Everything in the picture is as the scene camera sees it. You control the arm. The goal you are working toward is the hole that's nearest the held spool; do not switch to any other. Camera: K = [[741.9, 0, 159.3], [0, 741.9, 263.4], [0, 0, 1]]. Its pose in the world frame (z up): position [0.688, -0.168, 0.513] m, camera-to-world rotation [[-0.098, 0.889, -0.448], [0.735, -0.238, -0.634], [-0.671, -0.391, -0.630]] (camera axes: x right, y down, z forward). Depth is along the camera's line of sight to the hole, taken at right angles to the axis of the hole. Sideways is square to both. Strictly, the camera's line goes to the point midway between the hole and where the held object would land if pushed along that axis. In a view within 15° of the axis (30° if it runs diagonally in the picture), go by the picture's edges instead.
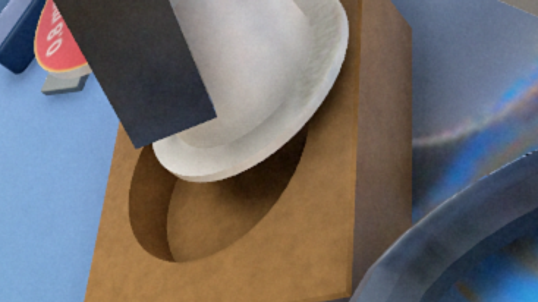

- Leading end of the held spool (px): (245, 83)
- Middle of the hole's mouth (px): (210, 157)
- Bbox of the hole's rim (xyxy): [128, 57, 308, 261]
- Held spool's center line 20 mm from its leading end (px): (185, 23)
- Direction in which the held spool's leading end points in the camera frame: [0.66, 0.45, 0.60]
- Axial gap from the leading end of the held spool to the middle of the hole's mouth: 3.3 mm
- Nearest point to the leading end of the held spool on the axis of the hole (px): (201, 149)
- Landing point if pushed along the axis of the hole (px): (253, 91)
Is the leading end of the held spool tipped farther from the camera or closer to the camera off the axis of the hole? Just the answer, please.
Closer
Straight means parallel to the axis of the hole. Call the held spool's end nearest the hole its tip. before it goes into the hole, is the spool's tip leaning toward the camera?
yes
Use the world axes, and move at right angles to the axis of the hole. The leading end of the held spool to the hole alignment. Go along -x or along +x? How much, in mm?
+x, 13.1 mm
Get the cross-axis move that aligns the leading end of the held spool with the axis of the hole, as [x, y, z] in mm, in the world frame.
[13.1, -11.1, 0.0]
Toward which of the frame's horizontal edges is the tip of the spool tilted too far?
Toward the bottom edge
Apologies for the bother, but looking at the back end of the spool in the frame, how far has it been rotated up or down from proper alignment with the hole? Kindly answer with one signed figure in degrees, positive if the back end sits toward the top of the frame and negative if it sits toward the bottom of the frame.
+3°
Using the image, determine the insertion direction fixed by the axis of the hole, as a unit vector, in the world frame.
[0.00, 0.00, -1.00]
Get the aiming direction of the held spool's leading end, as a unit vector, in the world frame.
[0.07, 0.00, -1.00]
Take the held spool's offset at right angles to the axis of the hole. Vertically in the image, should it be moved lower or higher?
Lower
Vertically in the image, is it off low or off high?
High
